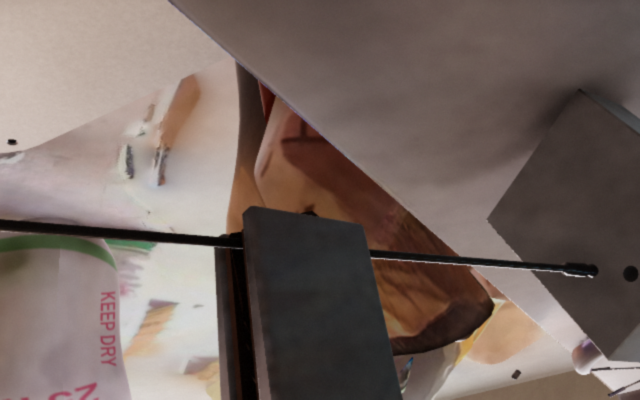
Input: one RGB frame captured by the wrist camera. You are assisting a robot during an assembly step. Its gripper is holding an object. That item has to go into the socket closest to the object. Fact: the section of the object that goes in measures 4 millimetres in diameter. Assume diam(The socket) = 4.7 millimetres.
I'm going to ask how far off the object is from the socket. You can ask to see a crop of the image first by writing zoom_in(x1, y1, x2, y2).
zoom_in(500, 200, 640, 340)
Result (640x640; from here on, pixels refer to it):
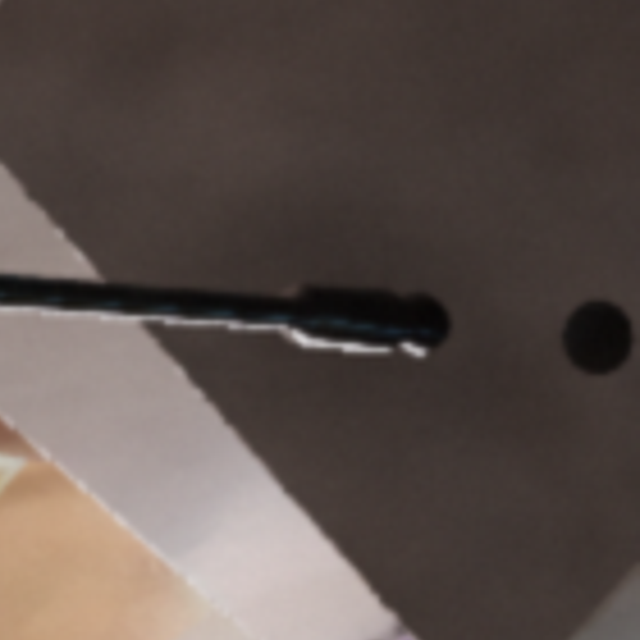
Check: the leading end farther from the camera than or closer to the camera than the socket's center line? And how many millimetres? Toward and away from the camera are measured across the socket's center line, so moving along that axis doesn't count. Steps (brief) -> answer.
Leading end at (433, 324), socket at (597, 337)
Gap along the axis ≈ 6.2 mm
Pushed straight in, it lands at (492, 334)
Its miss has a component of 103.9 px farther from the camera
Scale that way ≈ 14.64 px/mm
Offset = 103.9 / 14.64 = 7.1 mm
Answer: 7.1 mm farther
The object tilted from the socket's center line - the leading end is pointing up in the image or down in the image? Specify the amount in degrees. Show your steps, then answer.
Leading end at (433, 324)
30 mm back along its center line: (118, 299)
If it were straight, that would be at (118, 268)
The difference has a component of 30.9 px down in the image
At about 17.44 px/mm, that's 30.9 / 17.44 = 1.8 mm
Its rear end leans asin(1.8 / 30) = 3° that way, so its leading end points up in the image
Answer: 3° up
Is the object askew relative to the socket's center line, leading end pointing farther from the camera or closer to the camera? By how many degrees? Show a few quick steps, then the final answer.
If it were straight, the object would be seen about 35° from end-on
It's seen about 34° from end-on
Its rear end leans 35 - 34 = 1° closer to the camera, so its leading end points farther from the camera
Answer: 1° farther
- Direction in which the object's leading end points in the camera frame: [0.82, 0.10, 0.56]
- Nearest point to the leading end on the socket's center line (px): (538, 326)
